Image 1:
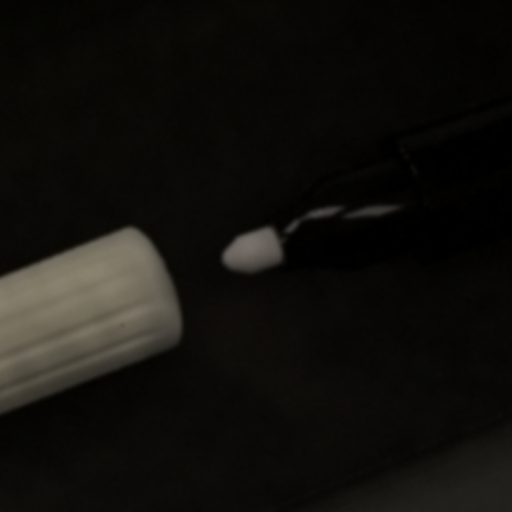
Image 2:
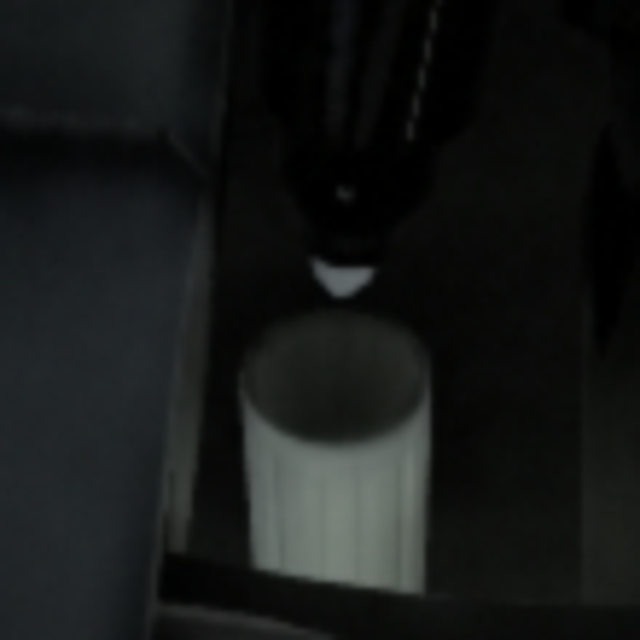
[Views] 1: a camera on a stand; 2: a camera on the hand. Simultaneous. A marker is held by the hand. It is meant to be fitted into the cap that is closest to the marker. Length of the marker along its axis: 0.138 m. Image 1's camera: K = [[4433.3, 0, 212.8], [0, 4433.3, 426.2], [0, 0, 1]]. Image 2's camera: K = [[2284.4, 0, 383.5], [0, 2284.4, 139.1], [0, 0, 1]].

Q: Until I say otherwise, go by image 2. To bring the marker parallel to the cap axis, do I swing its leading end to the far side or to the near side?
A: Near side
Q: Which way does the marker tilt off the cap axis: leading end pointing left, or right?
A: Left
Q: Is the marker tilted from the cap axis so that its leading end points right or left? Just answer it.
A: Left
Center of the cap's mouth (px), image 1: [153, 286]
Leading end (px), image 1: [222, 262]
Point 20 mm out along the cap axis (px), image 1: [316, 222]
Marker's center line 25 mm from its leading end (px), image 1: [435, 190]
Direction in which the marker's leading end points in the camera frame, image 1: [-0.92, 0.32, -0.22]
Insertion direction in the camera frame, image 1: [-0.88, 0.35, -0.33]
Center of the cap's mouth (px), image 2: [335, 369]
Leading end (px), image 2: [339, 289]
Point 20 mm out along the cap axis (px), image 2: [331, 164]
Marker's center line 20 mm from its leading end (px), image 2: [368, 84]
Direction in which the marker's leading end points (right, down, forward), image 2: [-0.10, 0.69, 0.72]
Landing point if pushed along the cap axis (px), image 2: [341, 369]
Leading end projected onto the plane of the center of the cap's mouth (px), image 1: [154, 289]
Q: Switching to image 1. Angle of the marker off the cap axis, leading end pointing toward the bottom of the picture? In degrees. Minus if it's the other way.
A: -3
